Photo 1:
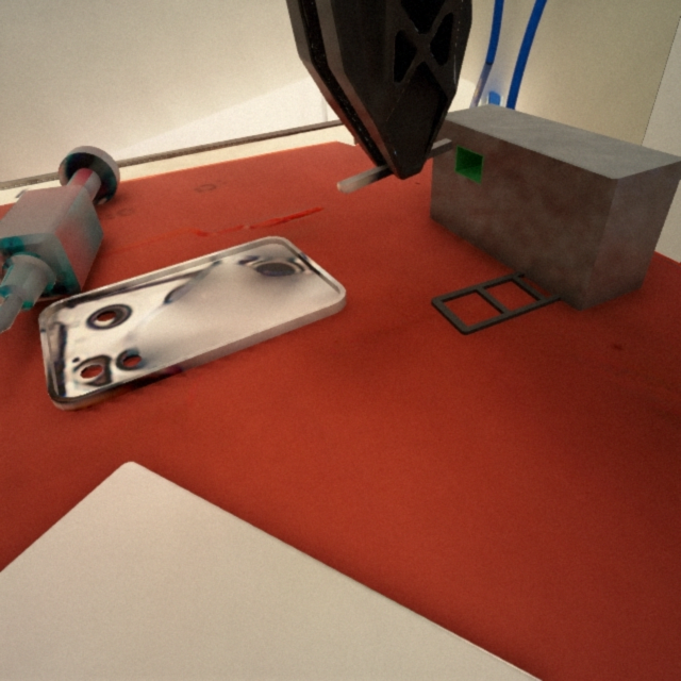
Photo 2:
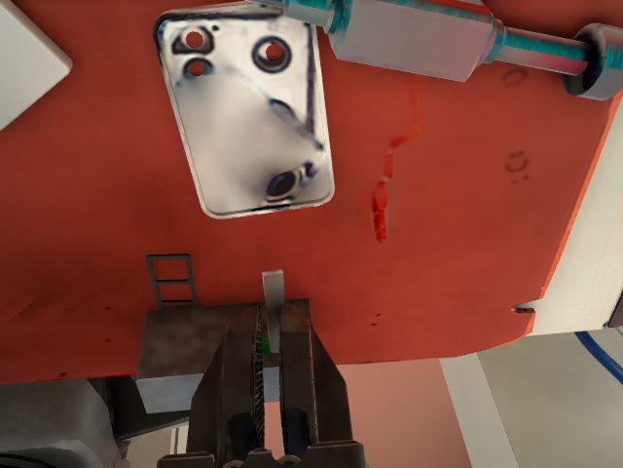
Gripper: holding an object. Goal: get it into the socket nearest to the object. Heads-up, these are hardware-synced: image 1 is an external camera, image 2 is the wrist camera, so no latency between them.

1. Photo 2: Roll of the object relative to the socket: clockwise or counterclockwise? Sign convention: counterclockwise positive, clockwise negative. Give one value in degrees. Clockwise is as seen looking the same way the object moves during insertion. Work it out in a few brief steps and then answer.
Across its leading end, its midline runs from [272, 354] to [286, 350]
Matched to the socket, that would run from [272, 353] to [286, 352]
So it's rolled about 13° counterclockwise
Answer: 13
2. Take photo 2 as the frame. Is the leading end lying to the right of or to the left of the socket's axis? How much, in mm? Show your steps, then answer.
Leading end at [279, 352], socket at [266, 346]
Gap along the axis ≈ 2.5 mm
Pushed straight in, it lands at [279, 357]
Its miss has a component of 12.3 px right
Scale that way ≈ 3.13 px/mm
Offset = 12.3 / 3.13 = 3.9 mm
Answer: Right, 3.9 mm
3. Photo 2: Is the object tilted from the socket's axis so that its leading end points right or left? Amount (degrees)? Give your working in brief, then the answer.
Leading end at [279, 352]
30 mm back along its center line: [274, 274]
If it were straight, that would be at [273, 286]
The difference has a component of 1.9 px right
At about 3.5 px/mm, that's 1.9 / 3.5 = 0.5 mm
Its rear end leans asin(0.5 / 30) = 1° that way, so its leading end points left
Answer: Left, 1 degree
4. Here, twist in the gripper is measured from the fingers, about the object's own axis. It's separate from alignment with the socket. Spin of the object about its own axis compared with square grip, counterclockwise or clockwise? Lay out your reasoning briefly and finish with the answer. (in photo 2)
Across its leading end, its midline runs from [272, 354] to [286, 350]
Square in the fingers, that would run from [272, 353] to [286, 352]
So it's rolled about 14° counterclockwise
Answer: Counterclockwise
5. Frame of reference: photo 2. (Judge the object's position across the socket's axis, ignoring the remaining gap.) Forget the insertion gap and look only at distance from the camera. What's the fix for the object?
Move it away from the camera.
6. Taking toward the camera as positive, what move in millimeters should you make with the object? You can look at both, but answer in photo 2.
-4.8 mm
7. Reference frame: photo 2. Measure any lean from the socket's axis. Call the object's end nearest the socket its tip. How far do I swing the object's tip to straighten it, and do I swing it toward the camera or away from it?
9°, away from the camera
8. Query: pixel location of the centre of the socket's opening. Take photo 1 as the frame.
[468, 164]
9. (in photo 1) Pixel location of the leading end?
[451, 142]
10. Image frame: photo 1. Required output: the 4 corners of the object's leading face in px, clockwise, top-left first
[446, 138], [456, 138], [457, 146], [447, 146]
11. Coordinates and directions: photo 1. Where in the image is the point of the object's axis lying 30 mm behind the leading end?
[344, 186]
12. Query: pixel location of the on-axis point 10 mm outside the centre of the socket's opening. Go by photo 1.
[434, 172]
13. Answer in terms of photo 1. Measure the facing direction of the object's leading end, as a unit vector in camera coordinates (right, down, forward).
[0.88, -0.42, 0.20]
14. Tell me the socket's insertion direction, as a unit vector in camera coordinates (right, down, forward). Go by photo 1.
[0.90, -0.31, 0.31]
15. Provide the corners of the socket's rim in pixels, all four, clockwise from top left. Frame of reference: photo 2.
[251, 340], [281, 337], [282, 353], [251, 355]
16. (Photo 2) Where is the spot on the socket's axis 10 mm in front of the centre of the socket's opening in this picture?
[264, 326]
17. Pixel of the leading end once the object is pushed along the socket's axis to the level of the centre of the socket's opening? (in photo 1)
[460, 140]
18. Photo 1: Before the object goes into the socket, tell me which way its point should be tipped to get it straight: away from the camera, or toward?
Away
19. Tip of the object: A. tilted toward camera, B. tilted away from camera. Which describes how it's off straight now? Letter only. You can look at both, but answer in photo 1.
A
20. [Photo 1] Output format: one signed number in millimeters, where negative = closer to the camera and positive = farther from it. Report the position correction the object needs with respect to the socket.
-2.0
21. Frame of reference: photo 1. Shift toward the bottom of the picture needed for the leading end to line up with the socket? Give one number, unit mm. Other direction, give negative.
5.9
